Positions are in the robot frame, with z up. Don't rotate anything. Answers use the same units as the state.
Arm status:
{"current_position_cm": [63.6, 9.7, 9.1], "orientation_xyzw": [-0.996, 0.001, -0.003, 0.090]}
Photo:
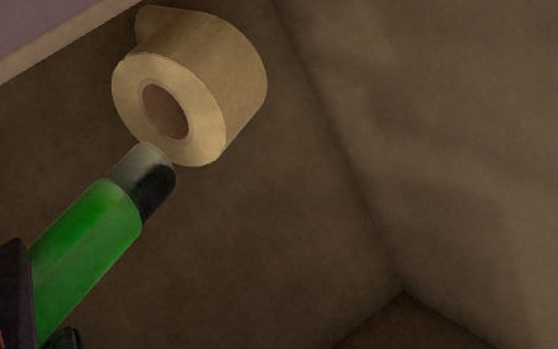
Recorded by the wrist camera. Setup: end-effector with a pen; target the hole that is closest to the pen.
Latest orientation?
[-0.996, 0.001, -0.003, 0.090]
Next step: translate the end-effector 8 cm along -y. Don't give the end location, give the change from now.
[0.0, -8.0, 0.0]
